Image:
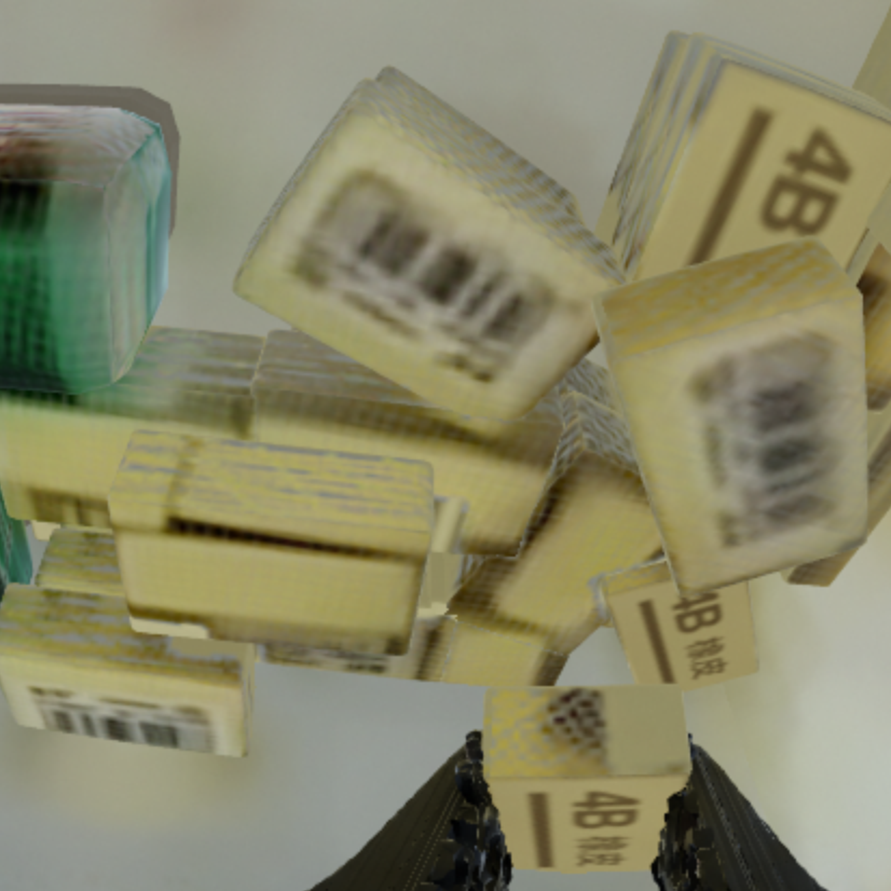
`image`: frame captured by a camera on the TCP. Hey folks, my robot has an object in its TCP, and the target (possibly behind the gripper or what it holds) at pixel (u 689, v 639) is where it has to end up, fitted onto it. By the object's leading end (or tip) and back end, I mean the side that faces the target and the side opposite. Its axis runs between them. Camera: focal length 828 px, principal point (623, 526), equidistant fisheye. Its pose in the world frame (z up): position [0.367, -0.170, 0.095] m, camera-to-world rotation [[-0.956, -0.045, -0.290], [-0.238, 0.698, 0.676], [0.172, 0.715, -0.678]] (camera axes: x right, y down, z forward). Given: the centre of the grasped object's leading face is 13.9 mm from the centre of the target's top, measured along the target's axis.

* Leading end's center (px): (582, 748)
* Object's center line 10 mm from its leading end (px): (585, 825)
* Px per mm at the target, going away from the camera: 4.2
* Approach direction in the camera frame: [-0.17, -0.71, 0.68]
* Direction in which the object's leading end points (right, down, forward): [-0.06, -0.75, 0.66]
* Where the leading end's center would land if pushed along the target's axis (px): (567, 656)
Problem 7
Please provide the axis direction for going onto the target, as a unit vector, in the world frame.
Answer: [0.00, 0.00, -1.00]
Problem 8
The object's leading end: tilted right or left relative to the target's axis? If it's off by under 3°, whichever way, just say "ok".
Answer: Right
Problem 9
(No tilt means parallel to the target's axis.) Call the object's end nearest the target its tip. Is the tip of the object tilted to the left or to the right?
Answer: The tip is tilted to the right.
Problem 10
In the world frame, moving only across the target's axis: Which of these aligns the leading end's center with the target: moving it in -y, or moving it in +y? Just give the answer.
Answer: -y
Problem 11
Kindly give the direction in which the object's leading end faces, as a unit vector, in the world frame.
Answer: [-0.10, -0.06, -0.99]
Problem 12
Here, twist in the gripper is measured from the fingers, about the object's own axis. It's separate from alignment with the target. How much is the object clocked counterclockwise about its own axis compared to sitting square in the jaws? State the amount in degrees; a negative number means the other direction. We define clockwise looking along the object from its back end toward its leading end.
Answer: -0.3
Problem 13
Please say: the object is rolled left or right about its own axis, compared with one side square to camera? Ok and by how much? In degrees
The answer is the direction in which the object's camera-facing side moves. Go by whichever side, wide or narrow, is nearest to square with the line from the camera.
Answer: Right, 1.4°
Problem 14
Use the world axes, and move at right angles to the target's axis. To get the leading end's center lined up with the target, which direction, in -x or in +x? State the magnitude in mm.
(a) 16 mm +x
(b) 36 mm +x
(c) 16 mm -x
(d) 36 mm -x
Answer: c
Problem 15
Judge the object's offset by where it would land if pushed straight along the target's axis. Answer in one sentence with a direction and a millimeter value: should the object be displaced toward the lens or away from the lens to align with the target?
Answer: It should be displaced 2 mm away from the lens.
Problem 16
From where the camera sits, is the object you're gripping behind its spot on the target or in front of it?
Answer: In front
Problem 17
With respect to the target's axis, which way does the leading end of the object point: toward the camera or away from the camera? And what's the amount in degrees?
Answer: Toward, 1.1°
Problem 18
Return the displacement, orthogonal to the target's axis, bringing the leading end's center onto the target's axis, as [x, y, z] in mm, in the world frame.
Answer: [-16.0, -3.9, 0.0]
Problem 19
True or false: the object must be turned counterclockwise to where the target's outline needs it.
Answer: True
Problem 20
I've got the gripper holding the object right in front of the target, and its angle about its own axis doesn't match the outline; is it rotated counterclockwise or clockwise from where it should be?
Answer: It's rotated 14.0° clockwise from where it should be.
